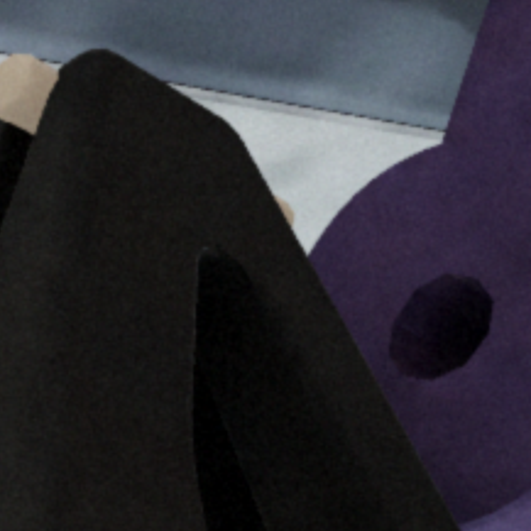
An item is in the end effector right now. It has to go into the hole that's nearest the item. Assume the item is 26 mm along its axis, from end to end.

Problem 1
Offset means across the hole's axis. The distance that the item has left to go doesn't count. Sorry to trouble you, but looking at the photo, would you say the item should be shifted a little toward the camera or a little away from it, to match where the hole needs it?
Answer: toward

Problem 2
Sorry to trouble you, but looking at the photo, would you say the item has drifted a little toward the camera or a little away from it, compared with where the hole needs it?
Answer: away
